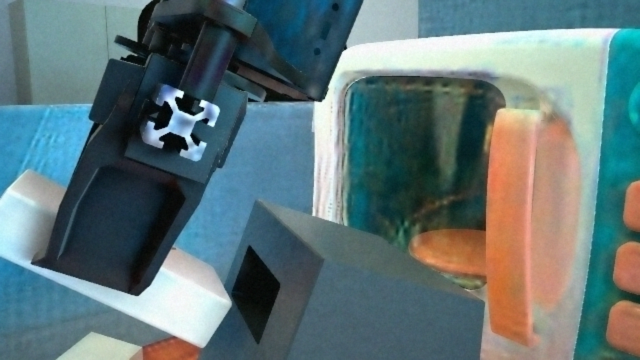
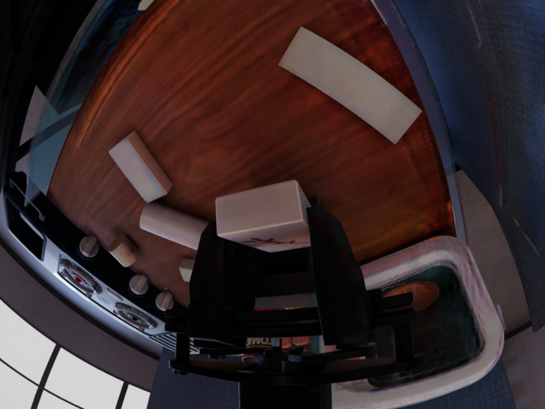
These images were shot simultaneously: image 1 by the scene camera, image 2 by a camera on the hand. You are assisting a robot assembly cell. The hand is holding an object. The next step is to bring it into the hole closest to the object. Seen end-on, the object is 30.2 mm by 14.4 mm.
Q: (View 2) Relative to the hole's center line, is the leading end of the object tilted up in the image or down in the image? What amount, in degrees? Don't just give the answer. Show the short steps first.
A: Leading end at (294, 236)
50 mm back along its center line: (264, 215)
If it were straight, that would be at (261, 186)
The difference has a component of 27.5 px down in the image
At about 2.25 px/mm, that's 27.5 / 2.25 = 12.2 mm
Its back end leans asin(12.2 / 50) = 14° that way, so its leading end points up in the image
So: up, 14°

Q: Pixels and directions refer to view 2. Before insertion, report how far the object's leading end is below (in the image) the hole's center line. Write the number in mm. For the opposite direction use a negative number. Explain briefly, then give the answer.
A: Leading end at (294, 236), hole at (280, 260)
Gap along the axis ≈ 6.7 mm
Pushed straight in, it lands at (297, 240)
Its miss has a component of 17.6 px up in the image
Scale that way ≈ 1.62 px/mm
Offset = 17.6 / 1.62 = 10.9 mm
So: -10.9

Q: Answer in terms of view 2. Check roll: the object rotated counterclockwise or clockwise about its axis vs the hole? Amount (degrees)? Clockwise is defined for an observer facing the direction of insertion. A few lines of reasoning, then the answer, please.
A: Across its leading end, its midline runs from (292, 223) to (295, 248)
Matched to the hole, that would run from (292, 223) to (295, 249)
So it's rolled about 1° counterclockwise
So: counterclockwise, 1°

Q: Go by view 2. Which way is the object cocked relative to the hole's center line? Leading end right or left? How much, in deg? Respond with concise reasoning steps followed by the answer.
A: Leading end at (294, 236)
50 mm back along its center line: (264, 215)
If it were straight, that would be at (261, 186)
The difference has a component of 2.9 px right
At about 2.53 px/mm, that's 2.9 / 2.53 = 1.1 mm
Its back end leans asin(1.1 / 50) = 1° that way, so its leading end points left
So: left, 1°

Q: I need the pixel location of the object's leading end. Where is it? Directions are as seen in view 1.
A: (210, 304)

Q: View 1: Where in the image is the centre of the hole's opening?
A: (253, 289)

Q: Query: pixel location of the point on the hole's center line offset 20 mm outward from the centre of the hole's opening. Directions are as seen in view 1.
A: (182, 274)

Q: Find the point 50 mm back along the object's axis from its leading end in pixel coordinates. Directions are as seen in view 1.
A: (42, 221)

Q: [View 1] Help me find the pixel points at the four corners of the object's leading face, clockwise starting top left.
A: (214, 266), (234, 304), (204, 351), (189, 305)

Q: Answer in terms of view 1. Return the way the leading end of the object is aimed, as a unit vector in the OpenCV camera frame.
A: [0.76, 0.52, 0.40]

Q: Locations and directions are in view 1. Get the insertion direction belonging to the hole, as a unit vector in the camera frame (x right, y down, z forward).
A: [0.86, 0.29, 0.42]

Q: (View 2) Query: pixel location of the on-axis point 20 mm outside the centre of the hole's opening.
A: (267, 248)

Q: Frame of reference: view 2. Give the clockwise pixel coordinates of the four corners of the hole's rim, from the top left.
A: (254, 250), (306, 243), (308, 271), (253, 277)

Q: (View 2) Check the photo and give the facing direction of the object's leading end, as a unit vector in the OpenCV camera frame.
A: [0.30, 0.27, 0.91]

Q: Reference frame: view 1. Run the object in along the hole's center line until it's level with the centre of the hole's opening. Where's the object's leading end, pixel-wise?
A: (231, 309)

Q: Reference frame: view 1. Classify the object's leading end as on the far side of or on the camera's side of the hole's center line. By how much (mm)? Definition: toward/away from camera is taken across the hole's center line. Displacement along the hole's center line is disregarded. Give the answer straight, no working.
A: far side, 13.7 mm

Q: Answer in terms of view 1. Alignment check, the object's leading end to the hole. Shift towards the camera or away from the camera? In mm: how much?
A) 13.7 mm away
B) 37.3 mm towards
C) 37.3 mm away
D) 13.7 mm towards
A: D

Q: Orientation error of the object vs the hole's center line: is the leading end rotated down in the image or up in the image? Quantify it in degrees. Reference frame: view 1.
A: down, 14°

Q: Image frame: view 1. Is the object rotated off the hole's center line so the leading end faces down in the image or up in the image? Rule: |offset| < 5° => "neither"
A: down
